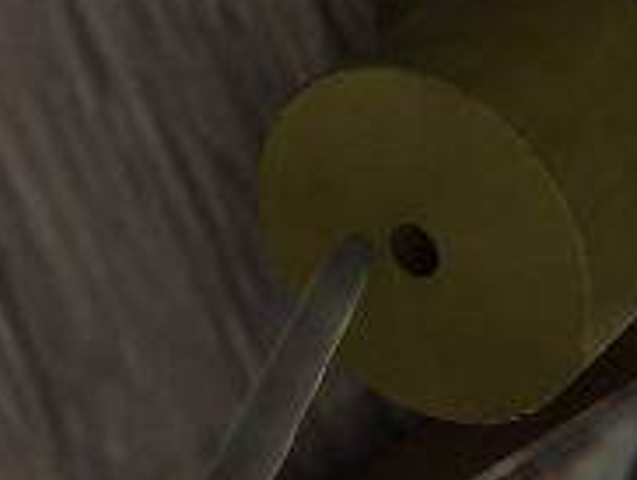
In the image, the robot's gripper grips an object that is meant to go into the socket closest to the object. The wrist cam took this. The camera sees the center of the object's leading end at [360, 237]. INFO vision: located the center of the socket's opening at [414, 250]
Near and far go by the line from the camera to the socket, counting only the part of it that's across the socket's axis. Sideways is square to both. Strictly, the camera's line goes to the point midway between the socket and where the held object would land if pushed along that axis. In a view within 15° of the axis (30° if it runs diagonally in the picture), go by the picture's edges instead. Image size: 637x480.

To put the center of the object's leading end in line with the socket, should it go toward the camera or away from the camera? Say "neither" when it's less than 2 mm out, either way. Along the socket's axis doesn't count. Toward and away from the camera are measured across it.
neither

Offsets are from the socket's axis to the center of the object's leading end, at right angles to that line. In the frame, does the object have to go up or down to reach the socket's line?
It has to go down in the frame.

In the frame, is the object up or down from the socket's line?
It's up from the line in the frame.

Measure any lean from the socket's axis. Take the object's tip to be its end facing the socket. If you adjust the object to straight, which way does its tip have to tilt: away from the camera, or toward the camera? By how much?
Toward the camera, 24 degrees

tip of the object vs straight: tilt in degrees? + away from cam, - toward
+24°

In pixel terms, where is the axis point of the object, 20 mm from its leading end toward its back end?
[321, 317]

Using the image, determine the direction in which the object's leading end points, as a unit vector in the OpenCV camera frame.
[0.18, -0.26, 0.95]

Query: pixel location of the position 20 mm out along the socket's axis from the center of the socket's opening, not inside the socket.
[298, 343]

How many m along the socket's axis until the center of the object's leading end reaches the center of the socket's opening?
0.0034 m

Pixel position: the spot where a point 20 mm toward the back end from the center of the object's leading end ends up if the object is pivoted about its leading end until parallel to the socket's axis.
[240, 330]

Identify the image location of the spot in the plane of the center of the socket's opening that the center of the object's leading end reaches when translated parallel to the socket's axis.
[379, 223]
